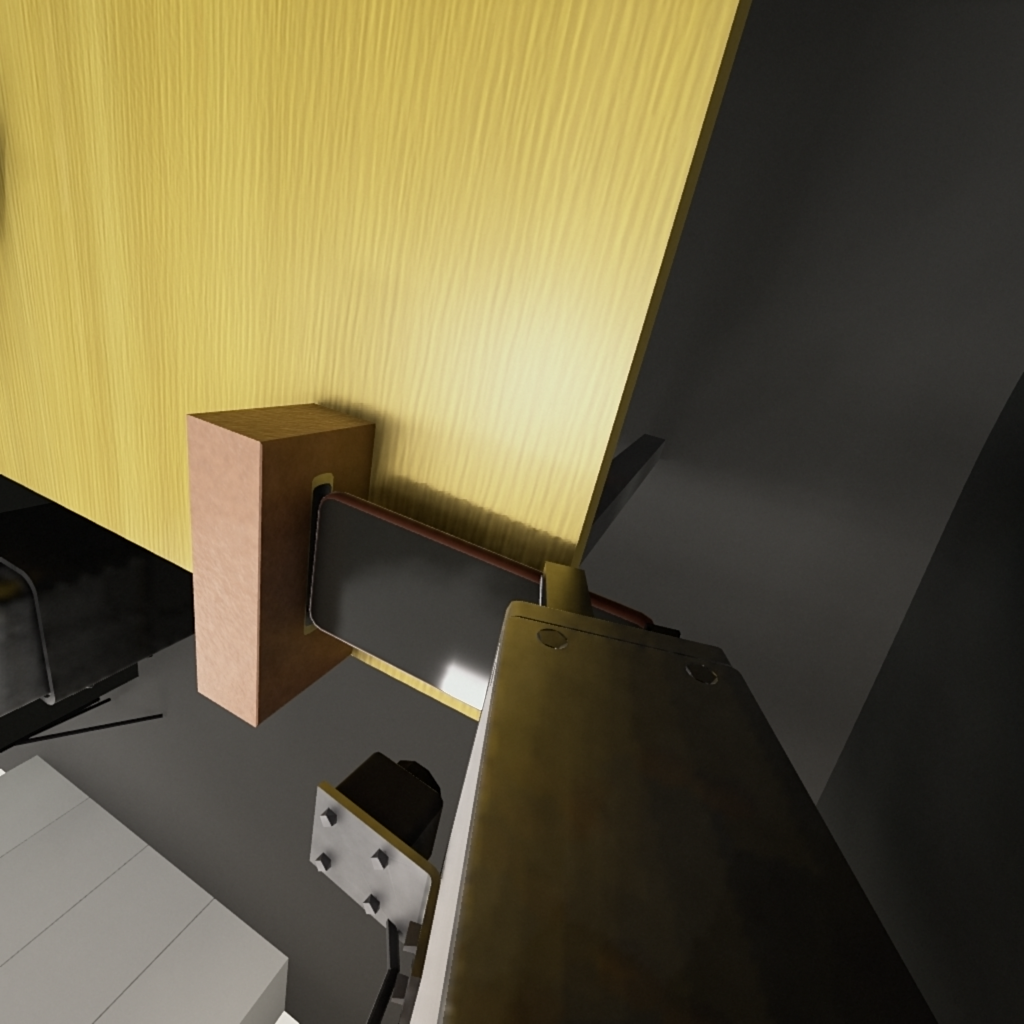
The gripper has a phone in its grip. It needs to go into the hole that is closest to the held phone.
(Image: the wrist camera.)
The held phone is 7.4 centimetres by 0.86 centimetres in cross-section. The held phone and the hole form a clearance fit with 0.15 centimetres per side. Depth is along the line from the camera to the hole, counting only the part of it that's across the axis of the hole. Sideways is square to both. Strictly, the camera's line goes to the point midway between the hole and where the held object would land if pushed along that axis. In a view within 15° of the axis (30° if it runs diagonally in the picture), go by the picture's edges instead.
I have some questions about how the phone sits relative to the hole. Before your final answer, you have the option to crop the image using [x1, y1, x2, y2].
[270, 430, 560, 720]
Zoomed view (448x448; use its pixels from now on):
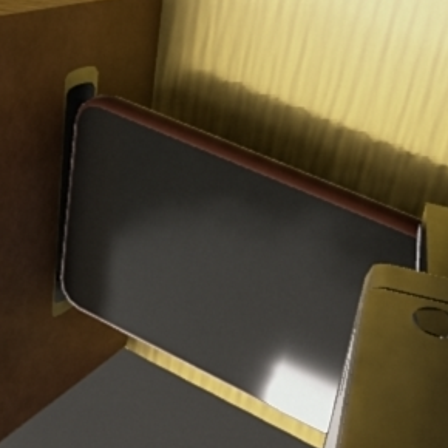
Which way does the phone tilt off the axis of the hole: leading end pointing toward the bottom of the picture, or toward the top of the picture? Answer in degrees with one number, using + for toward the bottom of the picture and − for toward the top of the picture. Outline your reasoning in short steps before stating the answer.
Leading end at (74, 196)
50 mm back along its center line: (209, 258)
If it were straight, that would be at (207, 257)
The difference has a component of 0.8 px toward the bottom of the picture
At about 3.53 px/mm, that's 0.8 / 3.53 = 0.2 mm
Its rear end leans asin(0.2 / 50) = 0° that way
Answer: 0
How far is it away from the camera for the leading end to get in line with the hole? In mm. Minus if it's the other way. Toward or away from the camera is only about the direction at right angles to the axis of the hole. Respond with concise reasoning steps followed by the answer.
Leading end at (74, 196), hole at (74, 197)
Gap along the axis ≈ 2.0 mm
Pushed straight in, it lands at (69, 194)
Its miss has a component of 5.1 px nearer to the camera
Scale that way ≈ 1.97 px/mm
Offset = 5.1 / 1.97 = 2.6 mm
Answer: 2.6
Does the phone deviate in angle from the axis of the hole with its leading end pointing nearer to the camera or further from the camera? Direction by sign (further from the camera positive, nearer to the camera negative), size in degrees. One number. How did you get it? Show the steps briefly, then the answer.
If it were straight, the phone would be seen about 54° from end-on
It's seen about 56° from end-on
Its rear end leans 56 - 54 = 2° further from the camera, so its leading end points nearer to the camera
Answer: -2
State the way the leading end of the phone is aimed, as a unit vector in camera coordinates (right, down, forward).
[-0.90, -0.34, 0.27]
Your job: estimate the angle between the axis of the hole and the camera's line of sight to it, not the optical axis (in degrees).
54°
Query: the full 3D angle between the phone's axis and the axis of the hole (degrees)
2°
